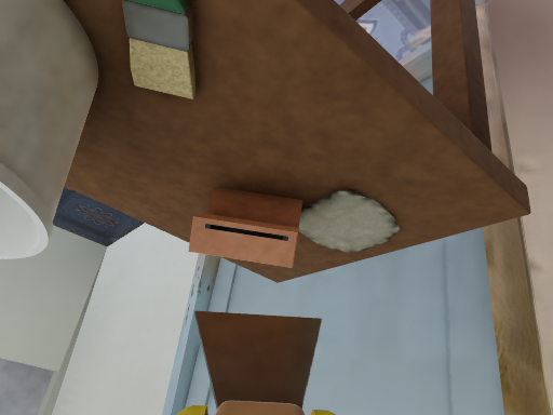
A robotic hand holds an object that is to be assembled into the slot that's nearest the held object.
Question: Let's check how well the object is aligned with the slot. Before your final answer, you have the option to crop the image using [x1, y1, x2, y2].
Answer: [140, 105, 450, 415]
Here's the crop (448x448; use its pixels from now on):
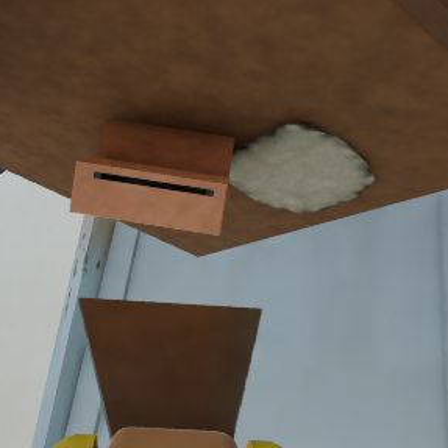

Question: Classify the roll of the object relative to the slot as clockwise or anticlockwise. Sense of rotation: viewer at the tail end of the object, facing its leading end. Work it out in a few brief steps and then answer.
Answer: Across its leading end, its midline runs from (79, 299) to (261, 310)
Matched to the slot, that would run from (79, 292) to (260, 317)
So it's rolled about 4° anticlockwise
=> anticlockwise

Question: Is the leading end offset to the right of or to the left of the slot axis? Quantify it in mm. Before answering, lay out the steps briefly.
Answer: Leading end at (170, 305), slot at (153, 184)
Gap along the axis ≈ 158.8 mm
Pushed straight in, it lands at (198, 230)
Its miss has a component of 45.2 px to the right
Scale that way ≈ 1.69 px/mm
Offset = 45.2 / 1.69 = 26.7 mm
=> right, 26.7 mm

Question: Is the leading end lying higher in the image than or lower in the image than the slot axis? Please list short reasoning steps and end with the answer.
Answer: Leading end at (170, 305), slot at (153, 184)
Gap along the axis ≈ 158.8 mm
Pushed straight in, it lands at (198, 230)
Its miss has a component of 46.4 px toward the bottom of the picture
Scale that way ≈ 1.7 px/mm
Offset = 46.4 / 1.7 = 27.3 mm
=> lower

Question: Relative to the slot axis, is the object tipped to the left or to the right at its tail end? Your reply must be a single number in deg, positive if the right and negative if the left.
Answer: 6

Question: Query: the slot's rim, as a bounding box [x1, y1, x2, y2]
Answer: [100, 172, 206, 195]

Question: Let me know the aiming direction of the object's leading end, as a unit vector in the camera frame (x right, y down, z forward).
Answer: [-0.04, -0.04, 1.00]
